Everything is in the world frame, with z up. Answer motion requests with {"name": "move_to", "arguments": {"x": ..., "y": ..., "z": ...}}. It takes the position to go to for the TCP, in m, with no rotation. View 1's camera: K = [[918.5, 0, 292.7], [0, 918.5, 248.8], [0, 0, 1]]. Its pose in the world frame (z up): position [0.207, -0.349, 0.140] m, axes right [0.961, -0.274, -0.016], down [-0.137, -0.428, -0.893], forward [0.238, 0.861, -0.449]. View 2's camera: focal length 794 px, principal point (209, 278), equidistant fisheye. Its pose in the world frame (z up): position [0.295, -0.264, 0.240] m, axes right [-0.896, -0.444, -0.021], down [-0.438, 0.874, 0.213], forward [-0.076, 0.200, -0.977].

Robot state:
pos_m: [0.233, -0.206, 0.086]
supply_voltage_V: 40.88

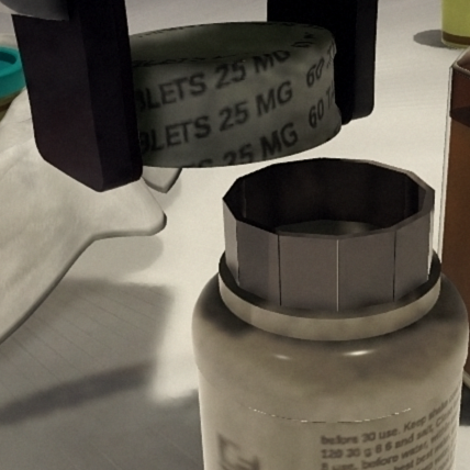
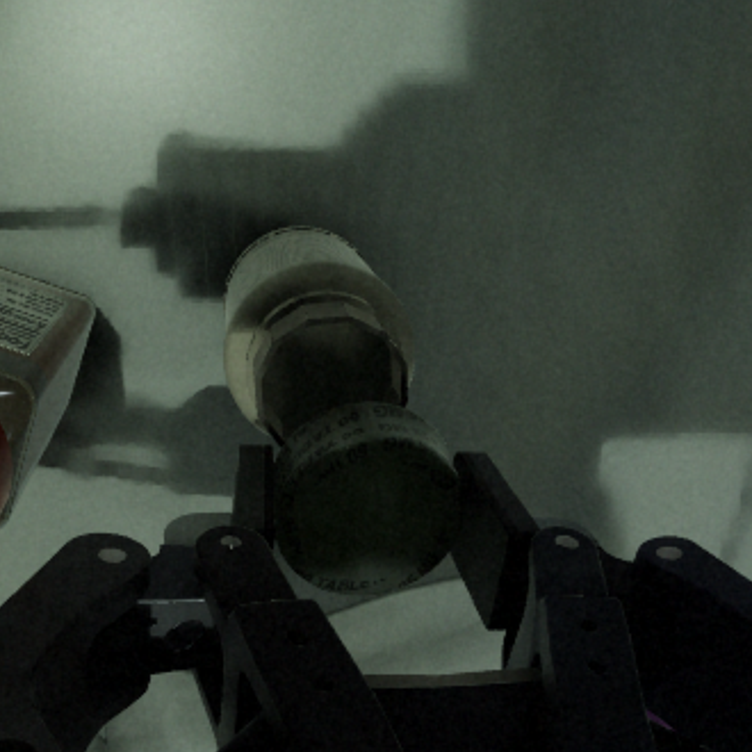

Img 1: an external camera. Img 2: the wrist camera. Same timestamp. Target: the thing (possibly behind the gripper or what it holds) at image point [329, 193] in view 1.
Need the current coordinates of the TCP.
[0.233, -0.206, 0.086]
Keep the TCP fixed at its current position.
{"name": "move_to", "arguments": {"x": 0.233, "y": -0.206, "z": 0.086}}
